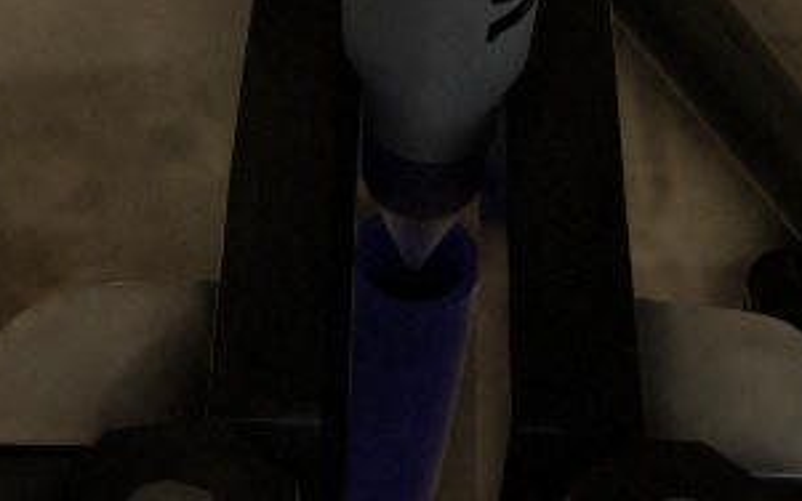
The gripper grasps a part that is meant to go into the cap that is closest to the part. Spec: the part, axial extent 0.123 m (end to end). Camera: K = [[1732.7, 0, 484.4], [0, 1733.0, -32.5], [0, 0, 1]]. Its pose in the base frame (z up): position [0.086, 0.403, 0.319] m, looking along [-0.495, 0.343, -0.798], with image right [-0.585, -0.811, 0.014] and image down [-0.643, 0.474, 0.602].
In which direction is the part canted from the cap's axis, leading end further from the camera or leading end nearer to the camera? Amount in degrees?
further, 17°

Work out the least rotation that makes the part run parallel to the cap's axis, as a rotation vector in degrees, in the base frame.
[11, 13, -2]

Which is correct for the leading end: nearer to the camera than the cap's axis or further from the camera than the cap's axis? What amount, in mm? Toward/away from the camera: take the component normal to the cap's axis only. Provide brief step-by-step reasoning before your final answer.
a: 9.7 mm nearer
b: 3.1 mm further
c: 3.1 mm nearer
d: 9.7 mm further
Leading end at [413, 264], cap at [413, 258]
Gap along the axis ≈ 11.6 mm
Pushed straight in, it lands at [402, 351]
Its miss has a component of 93.3 px nearer to the camera
Scale that way ≈ 9.63 px/mm
Offset = 93.3 / 9.63 = 9.7 mm
So: a

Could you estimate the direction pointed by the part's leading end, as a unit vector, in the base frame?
[-0.71, 0.59, -0.38]

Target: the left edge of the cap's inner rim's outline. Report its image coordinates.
[359, 252]

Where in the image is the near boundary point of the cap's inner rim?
[407, 302]

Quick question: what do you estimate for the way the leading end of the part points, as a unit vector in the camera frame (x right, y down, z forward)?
[-0.07, 0.50, 0.86]

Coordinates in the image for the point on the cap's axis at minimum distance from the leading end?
[424, 171]
